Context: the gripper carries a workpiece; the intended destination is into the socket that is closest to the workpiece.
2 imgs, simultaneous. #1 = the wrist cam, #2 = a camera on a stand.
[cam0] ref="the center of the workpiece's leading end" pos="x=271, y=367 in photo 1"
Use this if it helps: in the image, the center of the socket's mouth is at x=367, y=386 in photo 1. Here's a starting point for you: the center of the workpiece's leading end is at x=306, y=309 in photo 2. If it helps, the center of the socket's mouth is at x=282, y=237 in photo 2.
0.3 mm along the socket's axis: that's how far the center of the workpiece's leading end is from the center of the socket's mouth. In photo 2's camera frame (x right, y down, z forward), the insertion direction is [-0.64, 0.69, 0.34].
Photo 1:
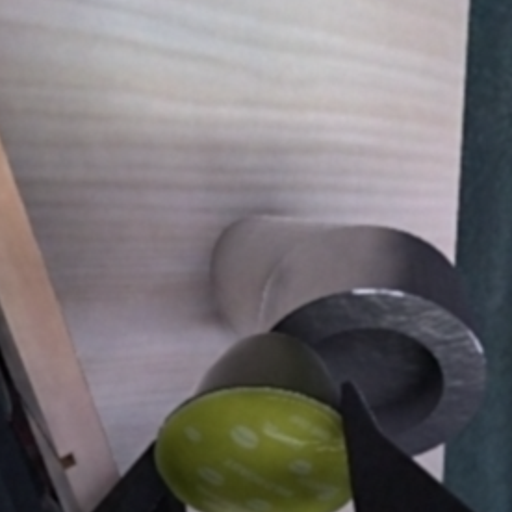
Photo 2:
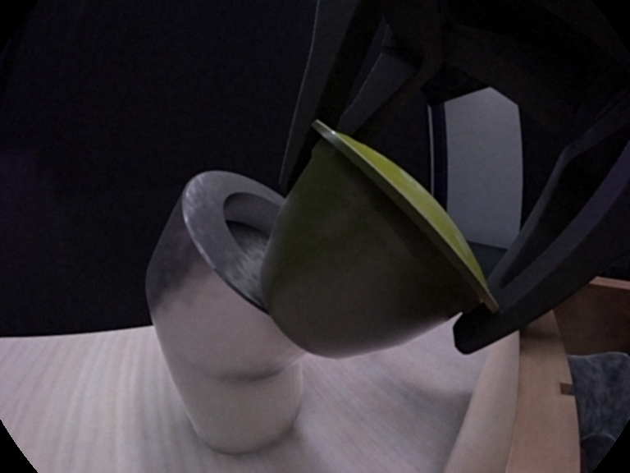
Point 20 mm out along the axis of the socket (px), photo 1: x=370, y=438
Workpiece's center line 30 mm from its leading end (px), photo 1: x=262, y=448
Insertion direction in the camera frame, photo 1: [0.04, -0.53, 0.84]
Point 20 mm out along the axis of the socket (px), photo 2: x=322, y=192
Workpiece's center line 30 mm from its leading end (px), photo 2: x=395, y=225
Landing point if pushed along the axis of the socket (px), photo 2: x=305, y=310
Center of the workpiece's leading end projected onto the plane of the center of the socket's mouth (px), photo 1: x=272, y=367
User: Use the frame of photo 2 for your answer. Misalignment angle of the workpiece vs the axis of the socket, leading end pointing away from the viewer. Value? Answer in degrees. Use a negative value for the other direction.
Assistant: -1
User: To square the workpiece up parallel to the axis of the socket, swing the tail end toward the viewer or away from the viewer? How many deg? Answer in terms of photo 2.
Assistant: Toward, 1 degree
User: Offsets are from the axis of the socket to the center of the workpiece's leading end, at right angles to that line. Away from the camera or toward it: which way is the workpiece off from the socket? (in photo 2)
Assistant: toward
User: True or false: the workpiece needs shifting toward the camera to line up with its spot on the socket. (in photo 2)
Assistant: False
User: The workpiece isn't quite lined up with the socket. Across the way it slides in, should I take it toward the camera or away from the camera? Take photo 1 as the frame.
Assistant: away
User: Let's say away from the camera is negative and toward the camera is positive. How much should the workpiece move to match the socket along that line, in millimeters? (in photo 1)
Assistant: -6 mm
